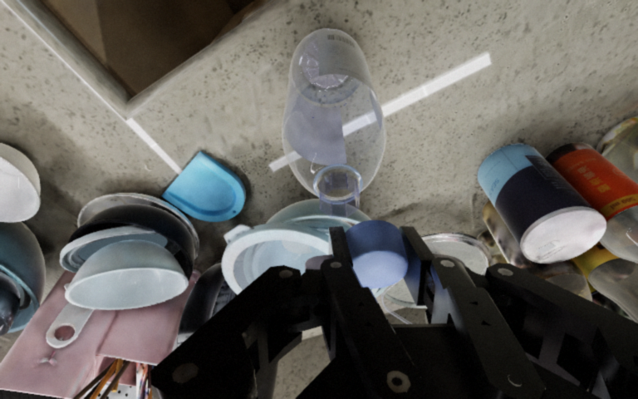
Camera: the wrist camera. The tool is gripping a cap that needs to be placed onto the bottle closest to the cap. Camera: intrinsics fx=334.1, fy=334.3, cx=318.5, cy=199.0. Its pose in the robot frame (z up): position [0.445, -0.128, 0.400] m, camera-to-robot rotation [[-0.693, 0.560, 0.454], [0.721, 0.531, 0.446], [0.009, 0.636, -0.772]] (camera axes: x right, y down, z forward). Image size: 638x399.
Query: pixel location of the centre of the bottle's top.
[339, 203]

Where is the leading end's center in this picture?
[371, 241]

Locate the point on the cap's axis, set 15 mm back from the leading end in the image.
[375, 264]

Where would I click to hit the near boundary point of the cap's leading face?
[369, 219]

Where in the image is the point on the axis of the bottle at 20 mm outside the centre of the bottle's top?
[341, 227]

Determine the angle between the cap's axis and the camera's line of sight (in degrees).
49°

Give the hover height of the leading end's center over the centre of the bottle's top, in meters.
0.032 m

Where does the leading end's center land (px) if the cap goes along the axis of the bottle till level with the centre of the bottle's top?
[364, 201]

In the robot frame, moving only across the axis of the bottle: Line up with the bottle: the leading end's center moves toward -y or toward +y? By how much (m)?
-y, 0.009 m

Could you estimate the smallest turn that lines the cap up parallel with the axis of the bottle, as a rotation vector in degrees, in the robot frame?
[1, -1, 0]

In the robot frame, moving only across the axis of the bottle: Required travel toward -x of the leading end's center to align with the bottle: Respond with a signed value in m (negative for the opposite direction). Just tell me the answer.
-0.011

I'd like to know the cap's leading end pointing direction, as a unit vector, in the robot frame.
[-0.01, -0.02, -1.00]
